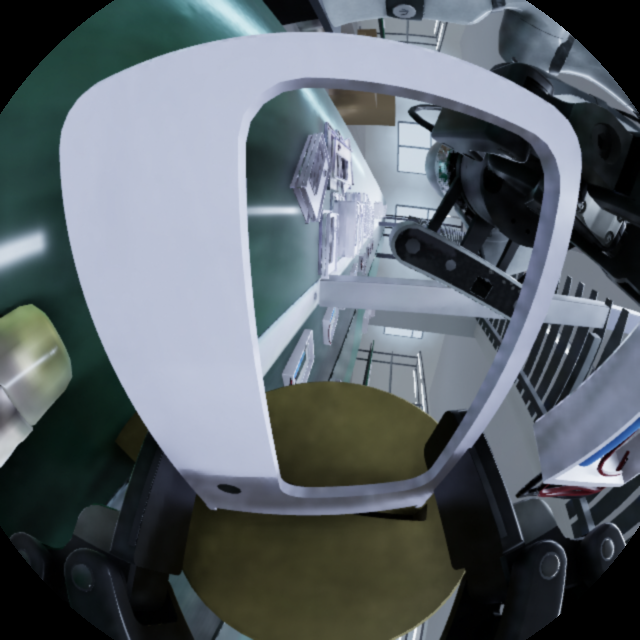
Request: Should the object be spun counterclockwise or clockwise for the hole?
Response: Clockwise

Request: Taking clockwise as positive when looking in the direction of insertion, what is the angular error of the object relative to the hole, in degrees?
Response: -16°

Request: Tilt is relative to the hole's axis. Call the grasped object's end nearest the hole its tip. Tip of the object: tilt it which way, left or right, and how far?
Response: 3° to the right

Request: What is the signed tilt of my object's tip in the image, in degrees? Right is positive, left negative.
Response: -3°

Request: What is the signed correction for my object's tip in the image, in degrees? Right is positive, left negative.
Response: 3°

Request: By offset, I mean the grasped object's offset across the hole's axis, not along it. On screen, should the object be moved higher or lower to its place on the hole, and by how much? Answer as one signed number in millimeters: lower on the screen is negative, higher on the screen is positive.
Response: +4.4 mm

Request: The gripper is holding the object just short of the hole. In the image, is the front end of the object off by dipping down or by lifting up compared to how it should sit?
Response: down

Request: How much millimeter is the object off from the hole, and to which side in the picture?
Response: 2.2 mm to the left

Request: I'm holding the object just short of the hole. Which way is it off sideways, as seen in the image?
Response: Left.
